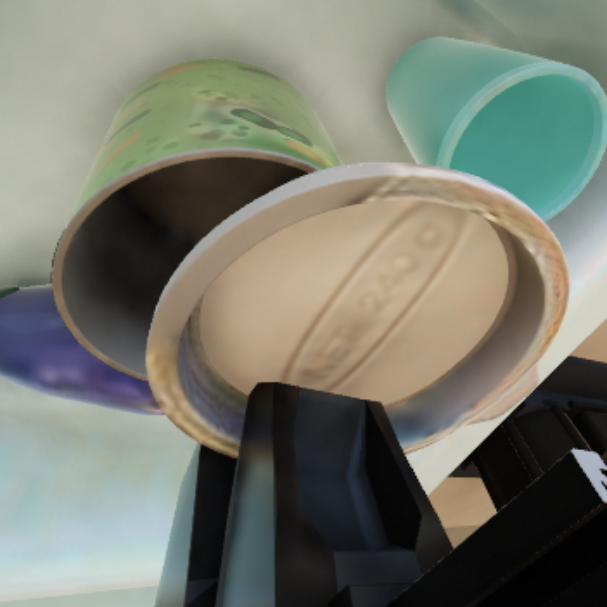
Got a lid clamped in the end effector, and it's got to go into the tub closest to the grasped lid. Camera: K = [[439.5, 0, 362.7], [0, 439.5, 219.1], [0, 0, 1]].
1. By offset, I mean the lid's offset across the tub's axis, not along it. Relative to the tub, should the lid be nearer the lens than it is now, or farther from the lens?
Farther
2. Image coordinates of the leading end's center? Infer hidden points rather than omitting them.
(361, 312)
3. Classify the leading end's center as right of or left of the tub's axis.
Right
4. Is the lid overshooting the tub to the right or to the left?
right
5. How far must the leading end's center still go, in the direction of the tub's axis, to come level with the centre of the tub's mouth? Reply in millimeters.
18.8 mm
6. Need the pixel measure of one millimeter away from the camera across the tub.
3.7
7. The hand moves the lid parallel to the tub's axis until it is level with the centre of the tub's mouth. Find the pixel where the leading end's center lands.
(335, 246)
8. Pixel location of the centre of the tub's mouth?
(235, 289)
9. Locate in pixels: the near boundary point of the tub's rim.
(192, 158)
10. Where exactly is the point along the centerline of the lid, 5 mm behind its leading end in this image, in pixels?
(366, 334)
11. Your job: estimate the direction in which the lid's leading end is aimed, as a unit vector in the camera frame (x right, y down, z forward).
[-0.19, -0.56, 0.80]
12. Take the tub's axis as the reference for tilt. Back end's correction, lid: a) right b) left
a
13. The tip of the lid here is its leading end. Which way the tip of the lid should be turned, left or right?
It should be turned to the left.
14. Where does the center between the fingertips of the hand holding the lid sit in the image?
(281, 417)
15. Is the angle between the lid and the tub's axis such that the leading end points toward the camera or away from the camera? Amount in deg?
Toward, 0.1°
